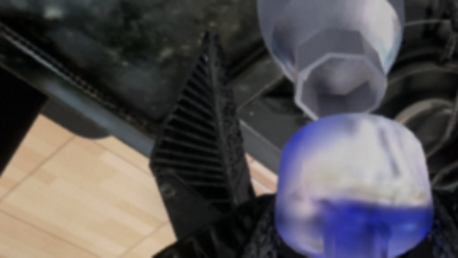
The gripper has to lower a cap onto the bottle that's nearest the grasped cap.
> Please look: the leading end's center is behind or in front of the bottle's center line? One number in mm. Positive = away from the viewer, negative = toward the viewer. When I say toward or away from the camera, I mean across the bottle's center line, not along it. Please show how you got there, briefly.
Leading end at (352, 161), bottle at (340, 90)
Gap along the axis ≈ 29.6 mm
Pushed straight on, it lands at (337, 78)
Its miss has a component of 12.3 px toward the viewer
Scale that way ≈ 3.08 px/mm
Offset = 12.3 / 3.08 = 4.0 mm
So: -4.0
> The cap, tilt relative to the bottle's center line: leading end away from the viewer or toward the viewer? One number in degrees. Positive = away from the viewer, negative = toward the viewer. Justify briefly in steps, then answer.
If it were straight, the cap would be seen about 46° from end-on
It's seen about 51° from end-on
Its rear end leans 51 - 46 = 5° away from the viewer, so its leading end points toward the viewer
So: -5
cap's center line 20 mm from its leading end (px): (355, 251)
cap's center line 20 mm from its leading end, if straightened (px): (366, 244)
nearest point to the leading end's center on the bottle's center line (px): (355, 174)
